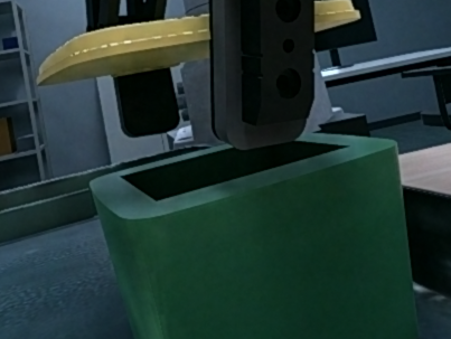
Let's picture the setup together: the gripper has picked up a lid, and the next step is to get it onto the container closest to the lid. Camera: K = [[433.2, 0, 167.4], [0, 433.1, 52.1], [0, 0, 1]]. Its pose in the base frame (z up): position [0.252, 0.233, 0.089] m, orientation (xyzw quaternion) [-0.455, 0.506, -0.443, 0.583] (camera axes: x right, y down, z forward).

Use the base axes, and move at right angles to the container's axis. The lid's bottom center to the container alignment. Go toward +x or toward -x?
+x
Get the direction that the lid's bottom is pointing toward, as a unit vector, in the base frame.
[-0.01, -0.01, -1.00]
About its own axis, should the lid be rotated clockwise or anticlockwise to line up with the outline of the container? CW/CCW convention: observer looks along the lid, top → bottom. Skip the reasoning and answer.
Clockwise
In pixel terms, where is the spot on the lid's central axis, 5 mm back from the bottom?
[184, 43]
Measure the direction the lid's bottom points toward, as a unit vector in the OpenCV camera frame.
[0.19, 0.98, -0.08]
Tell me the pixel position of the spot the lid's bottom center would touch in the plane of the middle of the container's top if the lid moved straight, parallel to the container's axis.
[208, 168]
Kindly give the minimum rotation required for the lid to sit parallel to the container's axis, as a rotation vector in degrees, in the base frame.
[0, 0, 0]
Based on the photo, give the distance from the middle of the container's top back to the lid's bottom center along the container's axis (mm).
35
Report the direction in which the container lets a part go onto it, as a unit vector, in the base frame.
[0.00, 0.00, -1.00]
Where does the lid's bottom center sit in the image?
[187, 58]
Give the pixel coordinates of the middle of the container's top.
[227, 162]
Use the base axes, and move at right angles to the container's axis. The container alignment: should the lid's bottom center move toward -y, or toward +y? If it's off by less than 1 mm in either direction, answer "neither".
-y
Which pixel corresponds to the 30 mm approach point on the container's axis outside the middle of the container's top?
[209, 69]
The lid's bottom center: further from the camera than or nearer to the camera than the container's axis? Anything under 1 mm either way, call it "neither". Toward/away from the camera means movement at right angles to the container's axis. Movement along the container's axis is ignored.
Nearer
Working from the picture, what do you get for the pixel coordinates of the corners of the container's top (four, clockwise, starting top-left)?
[83, 179], [283, 129], [422, 141], [116, 229]
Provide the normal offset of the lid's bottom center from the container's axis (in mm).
7
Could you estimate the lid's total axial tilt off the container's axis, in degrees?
0
